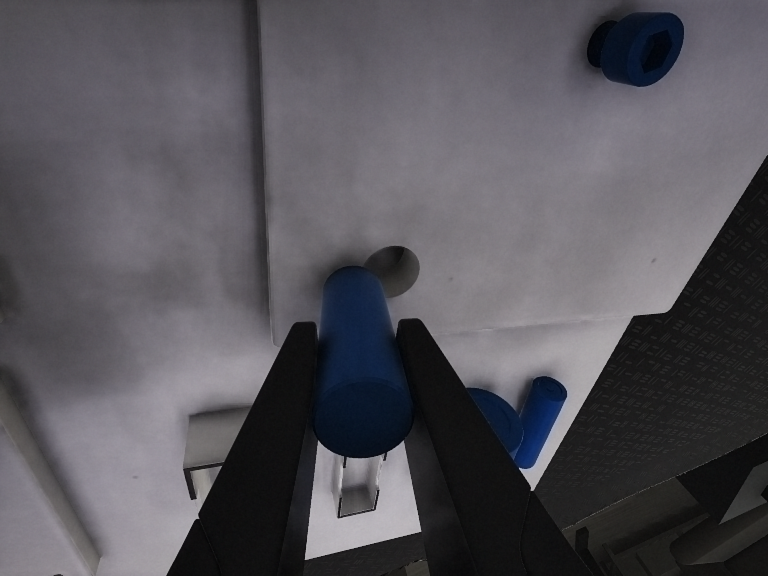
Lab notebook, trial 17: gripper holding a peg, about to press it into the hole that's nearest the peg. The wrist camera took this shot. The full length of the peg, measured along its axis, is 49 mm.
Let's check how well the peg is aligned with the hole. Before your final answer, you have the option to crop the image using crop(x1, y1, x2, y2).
crop(170, 190, 530, 550)
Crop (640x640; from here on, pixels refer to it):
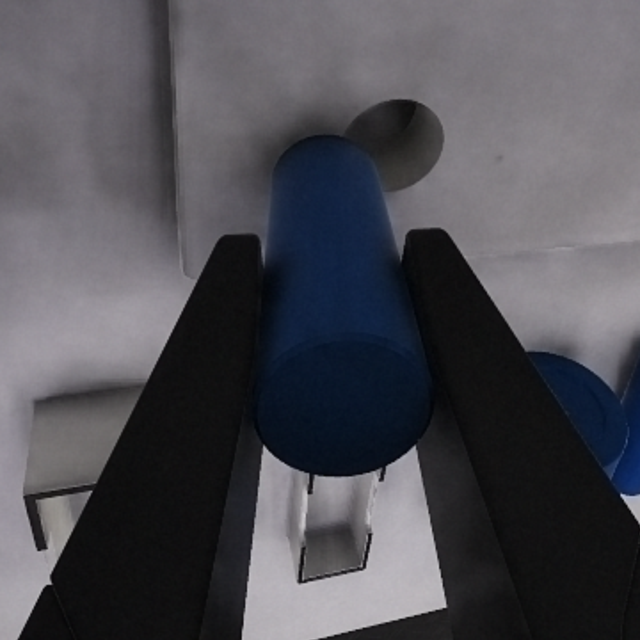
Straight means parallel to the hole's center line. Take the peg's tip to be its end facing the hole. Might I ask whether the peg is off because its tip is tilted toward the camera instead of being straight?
No
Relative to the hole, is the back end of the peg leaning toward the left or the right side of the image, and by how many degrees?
Toward the left side, 5 degrees
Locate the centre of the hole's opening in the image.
[392, 148]
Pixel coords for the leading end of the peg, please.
[325, 183]
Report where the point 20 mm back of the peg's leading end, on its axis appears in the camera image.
[331, 249]
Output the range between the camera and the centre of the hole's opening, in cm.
11.1 cm
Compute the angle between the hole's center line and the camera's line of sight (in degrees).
36
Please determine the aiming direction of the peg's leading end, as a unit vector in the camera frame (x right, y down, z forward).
[-0.10, -0.39, 0.91]
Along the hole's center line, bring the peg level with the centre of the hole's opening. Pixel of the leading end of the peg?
[320, 170]
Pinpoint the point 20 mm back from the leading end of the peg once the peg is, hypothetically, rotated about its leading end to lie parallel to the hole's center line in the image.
[358, 271]
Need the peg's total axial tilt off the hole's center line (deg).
15
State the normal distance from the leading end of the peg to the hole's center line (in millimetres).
11.6
